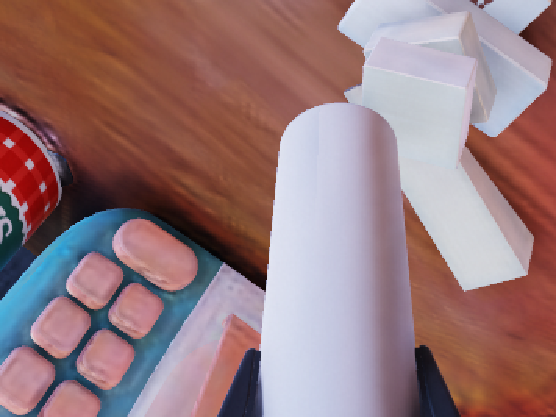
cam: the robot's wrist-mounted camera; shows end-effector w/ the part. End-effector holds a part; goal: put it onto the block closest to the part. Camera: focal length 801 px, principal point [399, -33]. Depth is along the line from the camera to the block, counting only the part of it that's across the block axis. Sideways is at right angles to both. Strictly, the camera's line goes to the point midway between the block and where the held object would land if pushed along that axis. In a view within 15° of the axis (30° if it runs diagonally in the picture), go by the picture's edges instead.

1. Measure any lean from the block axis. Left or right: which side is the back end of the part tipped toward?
Right
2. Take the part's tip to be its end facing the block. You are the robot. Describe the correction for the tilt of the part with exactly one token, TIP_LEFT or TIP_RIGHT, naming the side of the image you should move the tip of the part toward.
TIP_RIGHT
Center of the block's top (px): [410, 119]
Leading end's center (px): [338, 146]
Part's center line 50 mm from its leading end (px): [342, 315]
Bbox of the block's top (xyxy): [358, 64, 468, 172]
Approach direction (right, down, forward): [0.28, -0.47, 0.84]
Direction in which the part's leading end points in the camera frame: [-0.08, -0.49, 0.87]
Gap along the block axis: 19 mm
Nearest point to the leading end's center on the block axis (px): [390, 167]
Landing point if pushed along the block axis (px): [362, 100]
